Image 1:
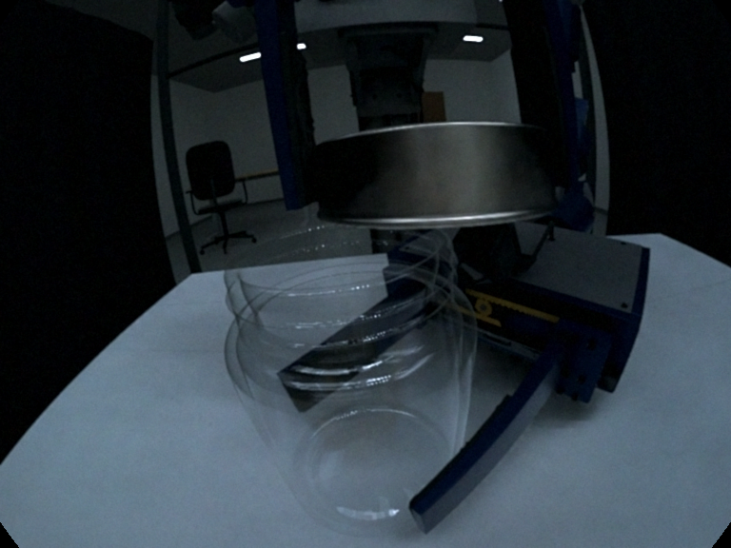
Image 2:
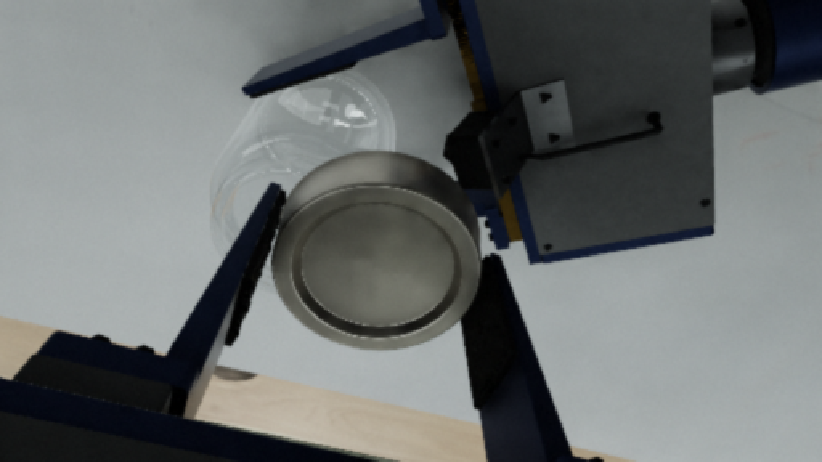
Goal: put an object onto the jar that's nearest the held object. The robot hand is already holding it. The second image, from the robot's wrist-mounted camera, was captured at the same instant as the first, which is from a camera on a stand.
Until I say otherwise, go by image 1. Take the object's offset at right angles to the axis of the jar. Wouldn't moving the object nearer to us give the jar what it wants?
Yes
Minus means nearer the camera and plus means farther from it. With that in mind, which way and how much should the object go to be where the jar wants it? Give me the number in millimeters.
-16.2 mm
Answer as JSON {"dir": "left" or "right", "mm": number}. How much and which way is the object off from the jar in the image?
{"dir": "right", "mm": 29.8}
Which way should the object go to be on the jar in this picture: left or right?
left
